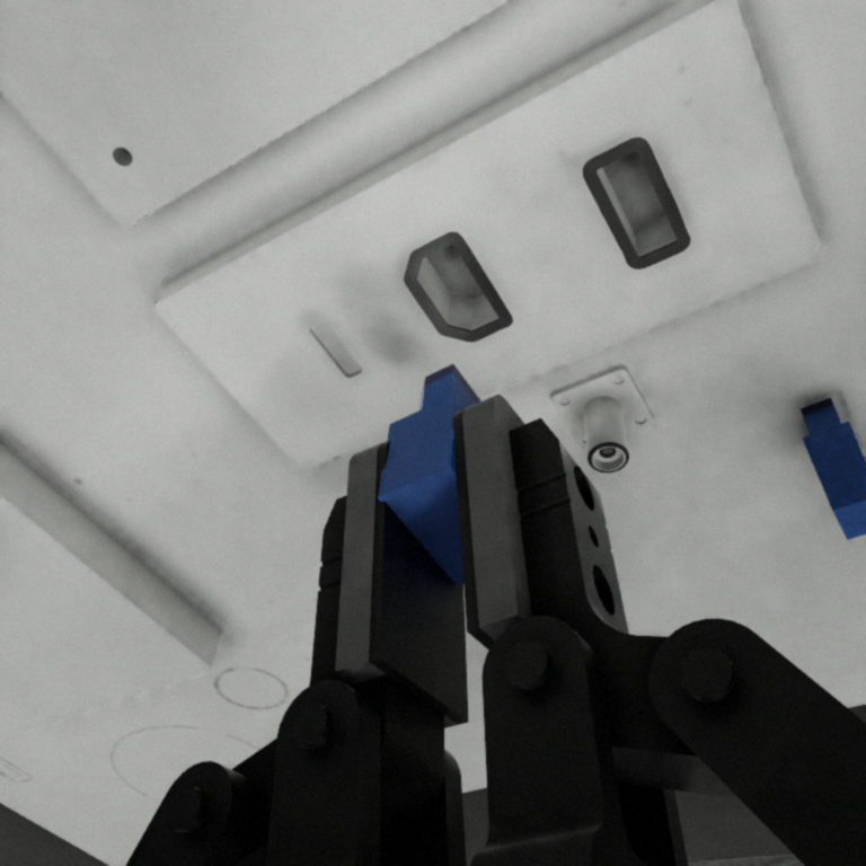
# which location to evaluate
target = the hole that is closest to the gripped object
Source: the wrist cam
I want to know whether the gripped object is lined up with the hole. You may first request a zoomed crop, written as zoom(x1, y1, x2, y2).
zoom(280, 100, 760, 580)
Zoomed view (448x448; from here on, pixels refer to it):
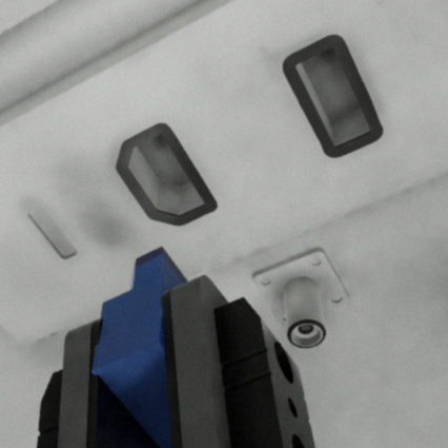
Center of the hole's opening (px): (163, 180)
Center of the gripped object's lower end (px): (169, 290)
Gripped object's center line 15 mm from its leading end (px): (165, 348)
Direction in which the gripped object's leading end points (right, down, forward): [0.06, -0.65, 0.76]
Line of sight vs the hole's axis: 32°
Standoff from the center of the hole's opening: 31.5 mm
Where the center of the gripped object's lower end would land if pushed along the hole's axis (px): (175, 191)
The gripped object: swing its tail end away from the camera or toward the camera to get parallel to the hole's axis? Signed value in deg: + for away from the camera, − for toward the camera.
1
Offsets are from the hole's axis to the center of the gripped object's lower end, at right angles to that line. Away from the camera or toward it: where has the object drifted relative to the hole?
Away from it
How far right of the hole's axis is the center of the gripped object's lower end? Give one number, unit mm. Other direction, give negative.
2.8
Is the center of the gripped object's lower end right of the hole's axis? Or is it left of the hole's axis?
Right
